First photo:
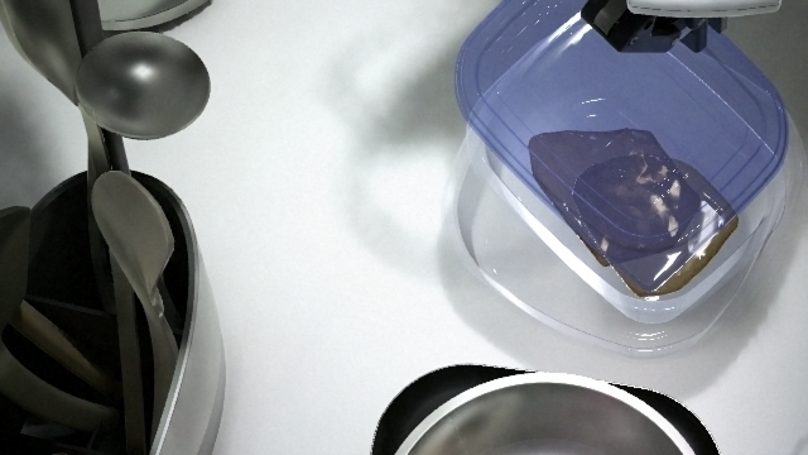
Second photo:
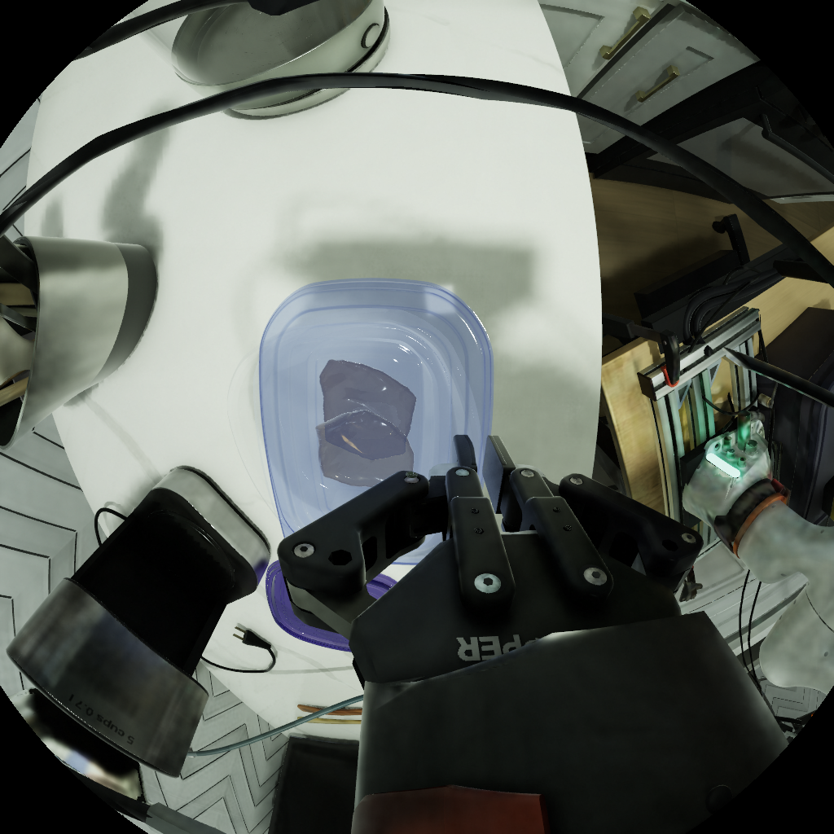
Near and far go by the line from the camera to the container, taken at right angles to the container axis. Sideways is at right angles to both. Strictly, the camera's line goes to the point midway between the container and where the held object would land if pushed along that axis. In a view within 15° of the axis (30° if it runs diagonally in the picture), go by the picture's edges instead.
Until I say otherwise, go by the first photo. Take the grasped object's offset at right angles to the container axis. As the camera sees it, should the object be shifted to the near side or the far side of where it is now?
the near side
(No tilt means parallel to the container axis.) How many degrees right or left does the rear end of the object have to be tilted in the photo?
4° right.
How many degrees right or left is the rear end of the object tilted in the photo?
4° left.
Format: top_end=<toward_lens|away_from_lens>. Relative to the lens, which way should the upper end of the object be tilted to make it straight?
top_end=away_from_lens
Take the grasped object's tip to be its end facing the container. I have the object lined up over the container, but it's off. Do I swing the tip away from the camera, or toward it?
Toward the camera.
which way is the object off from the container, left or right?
left
